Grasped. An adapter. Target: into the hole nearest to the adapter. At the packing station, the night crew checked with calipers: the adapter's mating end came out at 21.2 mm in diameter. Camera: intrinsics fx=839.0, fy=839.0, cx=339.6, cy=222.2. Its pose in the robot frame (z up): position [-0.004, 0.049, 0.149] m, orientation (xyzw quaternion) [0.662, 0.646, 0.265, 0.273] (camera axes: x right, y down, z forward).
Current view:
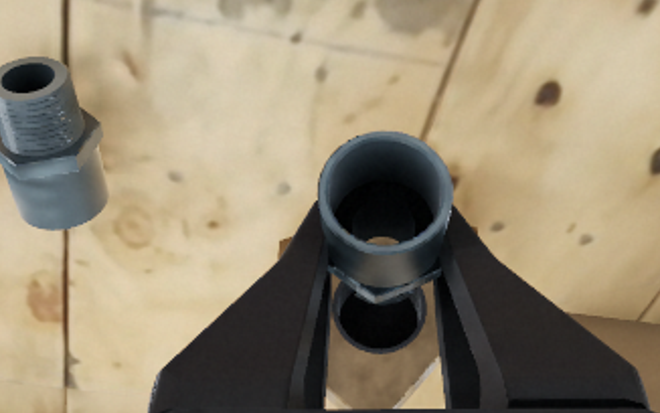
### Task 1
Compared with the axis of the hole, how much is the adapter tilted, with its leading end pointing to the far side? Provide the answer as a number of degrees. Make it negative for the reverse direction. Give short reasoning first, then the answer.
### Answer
If it were straight, the adapter would be seen about 18° from end-on
It's seen about 19° from end-on
Its back end leans 19 - 18 = 1° to the far side, so its leading end points to the near side
Final answer: -1
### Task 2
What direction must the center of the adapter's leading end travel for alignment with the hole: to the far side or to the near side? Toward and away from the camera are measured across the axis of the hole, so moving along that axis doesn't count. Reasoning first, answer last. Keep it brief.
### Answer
Leading end at (382, 263), hole at (379, 307)
Gap along the axis ≈ 29.2 mm
Pushed straight in, it lands at (379, 297)
Its miss has a component of 9.9 px to the far side
Scale that way ≈ 3.64 px/mm
Offset = 9.9 / 3.64 = 2.7 mm
Final answer: Near side
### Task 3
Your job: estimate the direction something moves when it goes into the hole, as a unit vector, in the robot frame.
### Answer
[0.91, 0.00, -0.41]
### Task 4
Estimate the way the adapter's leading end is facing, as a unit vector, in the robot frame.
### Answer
[0.92, 0.01, -0.40]
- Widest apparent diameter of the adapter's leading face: 88 px
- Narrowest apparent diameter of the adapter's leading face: 83 px
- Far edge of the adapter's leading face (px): (385, 222)
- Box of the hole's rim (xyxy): [337, 267, 421, 348]
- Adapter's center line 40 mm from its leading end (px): (384, 194)
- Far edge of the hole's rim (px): (382, 267)
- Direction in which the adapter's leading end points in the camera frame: [0.03, 0.37, 0.93]
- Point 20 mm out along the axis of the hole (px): (381, 285)
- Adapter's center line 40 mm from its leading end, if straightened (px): (387, 197)
